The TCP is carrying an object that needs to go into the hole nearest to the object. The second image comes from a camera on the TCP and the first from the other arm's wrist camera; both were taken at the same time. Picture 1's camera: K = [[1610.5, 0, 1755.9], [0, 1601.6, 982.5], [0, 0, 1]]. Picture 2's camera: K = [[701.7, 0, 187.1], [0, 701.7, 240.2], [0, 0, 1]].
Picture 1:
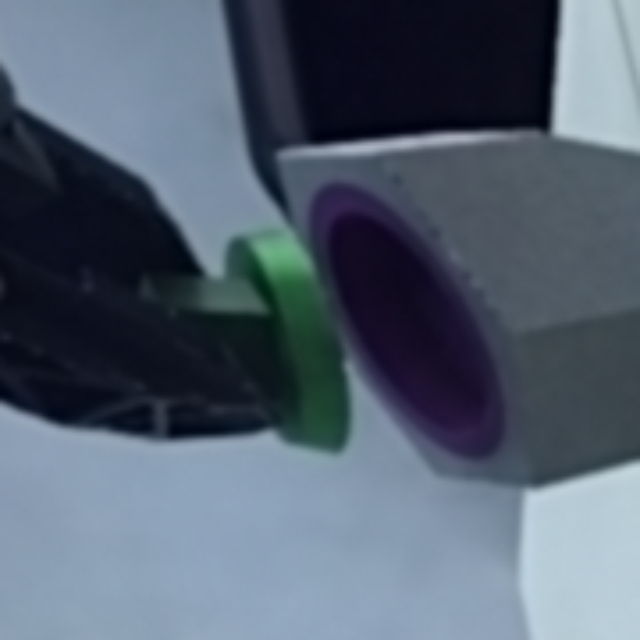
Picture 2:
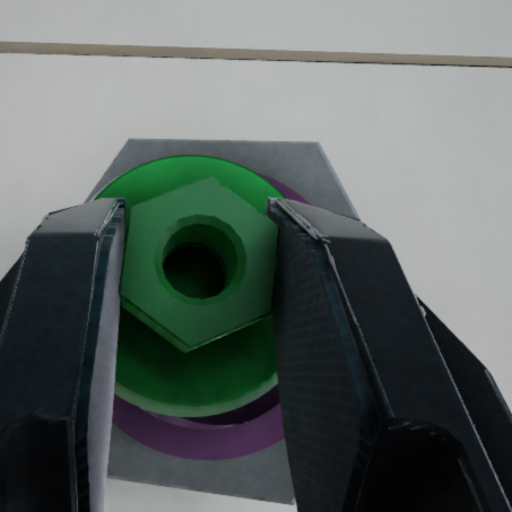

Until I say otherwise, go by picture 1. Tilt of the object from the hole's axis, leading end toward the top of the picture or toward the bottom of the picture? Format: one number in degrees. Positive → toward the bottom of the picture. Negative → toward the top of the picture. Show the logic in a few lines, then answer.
Leading end at (310, 344)
10 mm back along its center line: (244, 341)
If it were straight, that would be at (253, 355)
The difference has a component of 16.0 px toward the top of the picture
At about 6.29 px/mm, that's 16.0 / 6.29 = 2.5 mm
Its rear end leans asin(2.5 / 10) = 14° that way, so its leading end points toward the bottom of the picture
Answer: 14
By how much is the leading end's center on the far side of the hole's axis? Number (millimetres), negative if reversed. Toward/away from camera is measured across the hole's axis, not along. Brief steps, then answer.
Picture 1: leading end at (310, 344), hole at (407, 327)
Picture 2: leading end at (190, 282), hole at (204, 306)
Let g be the gap along the axis, d the offset away from picture 1's camera, and s the offset downward in picture 1
s ≈ -0.1 mm
In picture 1 it looks 16.2 mm out along the axis: 0.91 g + 0.41 d = 16.2
In picture 2 it looks -2.5 mm across the axis (down is positive): -1.0 d - 0.03 s = -2.5
Solving: g = 16.7 mm, d = 2.5 mm
Answer: 2.5
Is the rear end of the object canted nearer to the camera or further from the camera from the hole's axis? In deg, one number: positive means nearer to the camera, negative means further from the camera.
-8
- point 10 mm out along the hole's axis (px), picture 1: (353, 337)
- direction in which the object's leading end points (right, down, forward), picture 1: [0.59, -0.25, 0.77]
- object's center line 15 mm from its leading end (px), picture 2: (196, 268)
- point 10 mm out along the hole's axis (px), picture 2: (191, 300)
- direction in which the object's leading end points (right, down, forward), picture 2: [-0.06, 0.19, 0.98]
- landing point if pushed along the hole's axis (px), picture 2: (210, 295)
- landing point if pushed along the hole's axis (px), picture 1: (401, 327)
